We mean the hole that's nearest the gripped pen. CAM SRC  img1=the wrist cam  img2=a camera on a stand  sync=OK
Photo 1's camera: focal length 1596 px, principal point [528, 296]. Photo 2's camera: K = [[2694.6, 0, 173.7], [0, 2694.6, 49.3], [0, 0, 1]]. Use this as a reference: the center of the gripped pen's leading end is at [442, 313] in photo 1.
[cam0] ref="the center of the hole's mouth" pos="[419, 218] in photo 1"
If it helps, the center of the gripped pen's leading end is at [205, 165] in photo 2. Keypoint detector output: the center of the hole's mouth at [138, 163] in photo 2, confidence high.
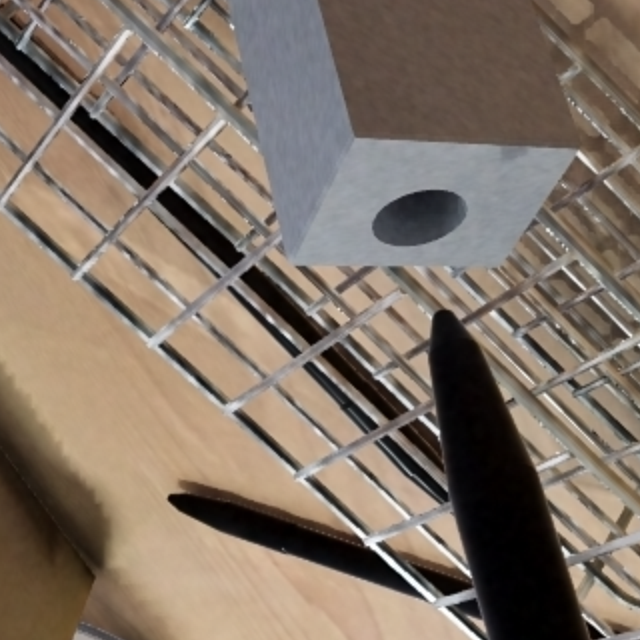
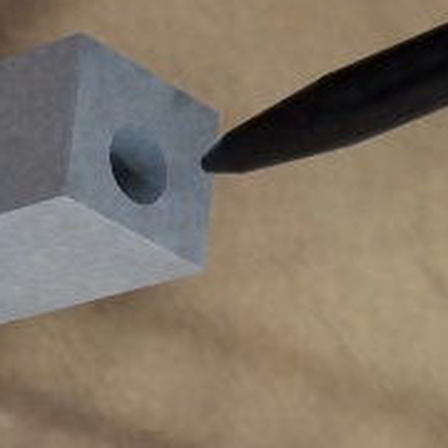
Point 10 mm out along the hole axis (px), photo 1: [443, 303]
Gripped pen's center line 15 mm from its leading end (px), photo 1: [479, 442]
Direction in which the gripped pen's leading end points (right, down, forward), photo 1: [-0.26, -0.79, 0.56]
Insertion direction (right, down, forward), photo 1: [-0.26, -0.83, 0.49]
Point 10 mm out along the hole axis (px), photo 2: [204, 144]
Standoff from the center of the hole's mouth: 9.7 mm
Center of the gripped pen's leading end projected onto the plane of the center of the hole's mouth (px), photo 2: [141, 184]
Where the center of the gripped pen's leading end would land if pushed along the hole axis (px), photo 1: [419, 231]
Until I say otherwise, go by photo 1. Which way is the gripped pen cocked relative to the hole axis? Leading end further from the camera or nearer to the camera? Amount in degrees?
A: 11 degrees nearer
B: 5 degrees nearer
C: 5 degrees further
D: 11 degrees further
C
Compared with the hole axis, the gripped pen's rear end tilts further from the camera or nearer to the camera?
Nearer
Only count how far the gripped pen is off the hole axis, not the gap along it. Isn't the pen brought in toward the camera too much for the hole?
No
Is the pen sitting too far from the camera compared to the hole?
Yes
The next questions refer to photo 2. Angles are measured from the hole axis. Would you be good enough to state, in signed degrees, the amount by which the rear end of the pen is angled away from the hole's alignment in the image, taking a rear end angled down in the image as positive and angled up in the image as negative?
-5°
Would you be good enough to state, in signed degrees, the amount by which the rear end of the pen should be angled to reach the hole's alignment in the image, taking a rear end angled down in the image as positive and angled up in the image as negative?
+5°
